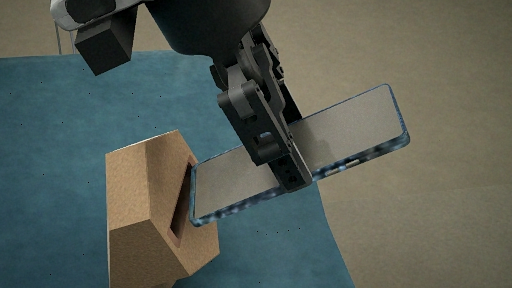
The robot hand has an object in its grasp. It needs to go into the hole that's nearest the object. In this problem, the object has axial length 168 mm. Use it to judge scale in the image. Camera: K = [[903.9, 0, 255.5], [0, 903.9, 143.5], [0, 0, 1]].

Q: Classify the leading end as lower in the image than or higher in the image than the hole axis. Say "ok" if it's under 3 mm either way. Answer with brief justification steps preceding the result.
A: Leading end at (191, 196), hole at (184, 199)
Gap along the axis ≈ 6.8 mm
Pushed straight in, it lands at (183, 199)
Its miss has a component of 0.7 px up in the image
Scale that way ≈ 1.33 px/mm
Offset = 0.7 / 1.33 = 0.5 mm
=> ok
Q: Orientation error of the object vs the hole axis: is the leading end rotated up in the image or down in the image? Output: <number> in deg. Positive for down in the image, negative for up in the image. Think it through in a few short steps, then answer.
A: Leading end at (191, 196)
50 mm back along its center line: (251, 172)
If it were straight, that would be at (251, 179)
The difference has a component of 6.6 px up in the image
At about 1.36 px/mm, that's 6.6 / 1.36 = 4.9 mm
Its back end leans asin(4.9 / 50) = 6° that way, so its leading end points down in the image
=> 6
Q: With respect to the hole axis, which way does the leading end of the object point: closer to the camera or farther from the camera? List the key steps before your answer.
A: If it were straight, the object would be seen about 64° from end-on
It's seen about 72° from end-on
Its back end leans 72 - 64 = 8° farther from the camera, so its leading end points closer to the camera
=> Closer
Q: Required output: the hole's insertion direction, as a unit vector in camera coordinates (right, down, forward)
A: [-0.89, 0.28, 0.35]
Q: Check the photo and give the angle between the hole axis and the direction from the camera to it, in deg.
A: 64°
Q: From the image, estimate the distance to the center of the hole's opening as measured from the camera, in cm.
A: 68.4 cm
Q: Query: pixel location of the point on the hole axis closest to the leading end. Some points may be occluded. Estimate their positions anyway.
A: (192, 197)
